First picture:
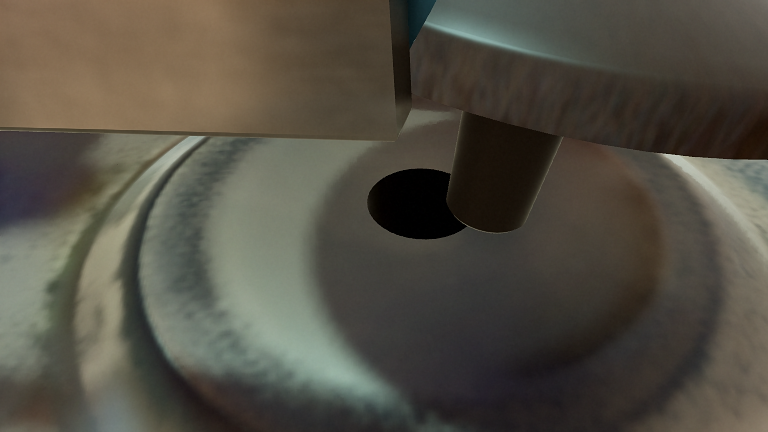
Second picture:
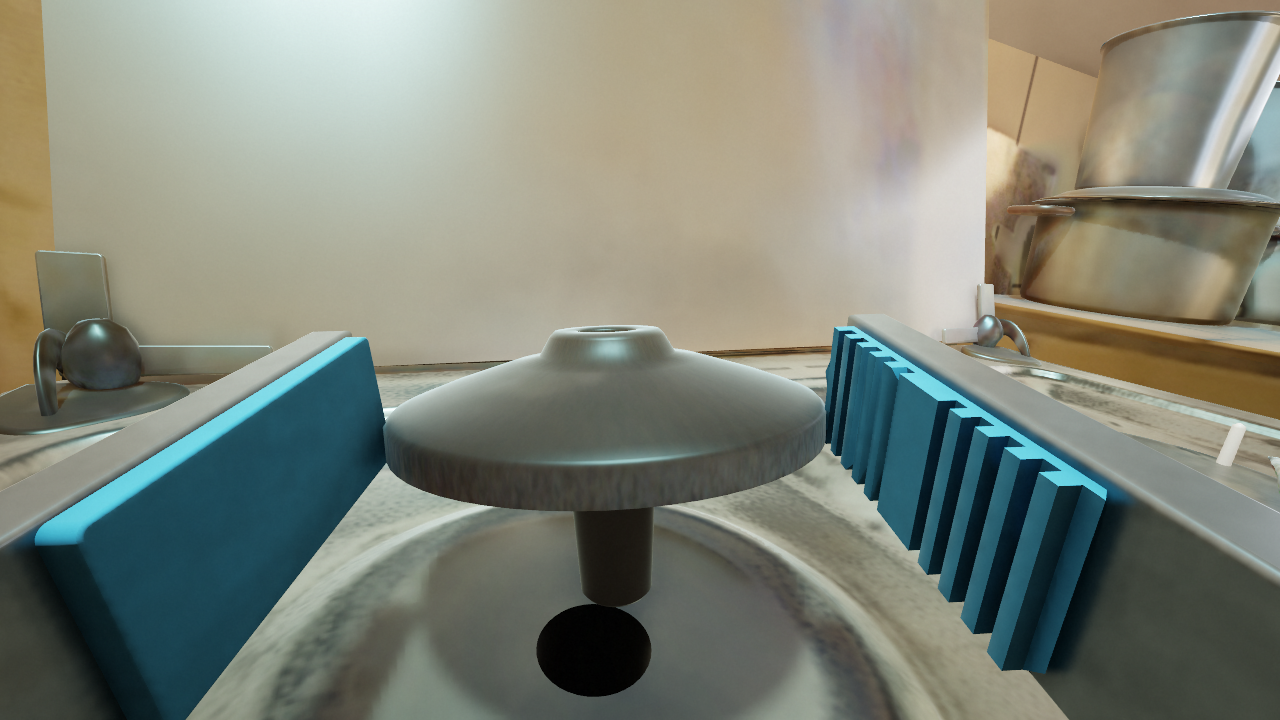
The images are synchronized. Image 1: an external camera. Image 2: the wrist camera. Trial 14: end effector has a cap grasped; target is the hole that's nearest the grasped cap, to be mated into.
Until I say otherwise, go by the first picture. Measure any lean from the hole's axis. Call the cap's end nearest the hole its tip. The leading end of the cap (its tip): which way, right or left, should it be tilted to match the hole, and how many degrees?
Right, 8°

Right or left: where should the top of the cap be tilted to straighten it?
left

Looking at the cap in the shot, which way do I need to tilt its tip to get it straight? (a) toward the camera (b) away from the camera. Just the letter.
b

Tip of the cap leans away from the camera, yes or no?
No

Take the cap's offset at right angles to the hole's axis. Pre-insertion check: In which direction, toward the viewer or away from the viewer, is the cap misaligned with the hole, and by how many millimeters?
Toward the viewer, 4.8 mm

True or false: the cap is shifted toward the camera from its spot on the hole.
True
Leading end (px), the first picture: (485, 210)
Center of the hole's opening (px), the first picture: (422, 201)
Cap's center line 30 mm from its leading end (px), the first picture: (534, 46)
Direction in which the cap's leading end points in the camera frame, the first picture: [-0.13, 0.80, 0.59]
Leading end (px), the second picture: (616, 587)
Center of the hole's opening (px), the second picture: (594, 645)
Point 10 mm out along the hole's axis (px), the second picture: (598, 600)
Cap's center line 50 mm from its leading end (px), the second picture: (607, 348)
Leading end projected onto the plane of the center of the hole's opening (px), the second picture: (615, 600)
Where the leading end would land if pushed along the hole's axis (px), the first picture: (483, 223)

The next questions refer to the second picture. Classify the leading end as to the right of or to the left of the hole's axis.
Right

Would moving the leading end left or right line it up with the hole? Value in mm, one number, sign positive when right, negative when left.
-3.4
